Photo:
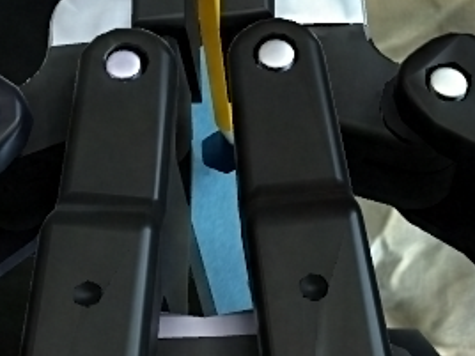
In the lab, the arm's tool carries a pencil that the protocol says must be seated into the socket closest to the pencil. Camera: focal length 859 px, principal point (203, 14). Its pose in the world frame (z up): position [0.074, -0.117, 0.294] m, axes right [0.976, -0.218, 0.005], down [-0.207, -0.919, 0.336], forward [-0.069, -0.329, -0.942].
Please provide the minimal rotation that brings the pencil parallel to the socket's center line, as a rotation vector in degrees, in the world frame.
[0, 2, -3]
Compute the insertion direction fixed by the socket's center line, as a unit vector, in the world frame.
[-0.16, -0.82, -0.55]
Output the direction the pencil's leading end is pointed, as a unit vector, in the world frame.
[-0.09, -0.82, -0.56]
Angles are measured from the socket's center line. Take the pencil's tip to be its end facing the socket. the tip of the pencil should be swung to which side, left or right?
left
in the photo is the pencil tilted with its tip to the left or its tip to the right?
right
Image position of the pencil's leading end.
(233, 145)
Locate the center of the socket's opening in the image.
(224, 150)
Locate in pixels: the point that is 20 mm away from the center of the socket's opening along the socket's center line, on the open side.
(224, 108)
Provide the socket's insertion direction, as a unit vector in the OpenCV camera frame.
[0.02, 0.60, 0.80]
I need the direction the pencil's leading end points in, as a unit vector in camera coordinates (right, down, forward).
[0.09, 0.59, 0.81]
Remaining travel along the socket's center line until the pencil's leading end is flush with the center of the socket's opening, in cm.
0.3 cm
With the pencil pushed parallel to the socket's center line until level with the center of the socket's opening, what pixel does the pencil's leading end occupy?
(233, 151)
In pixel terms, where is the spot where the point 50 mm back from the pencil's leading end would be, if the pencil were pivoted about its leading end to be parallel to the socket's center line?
(234, 23)
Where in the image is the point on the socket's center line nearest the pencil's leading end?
(224, 145)
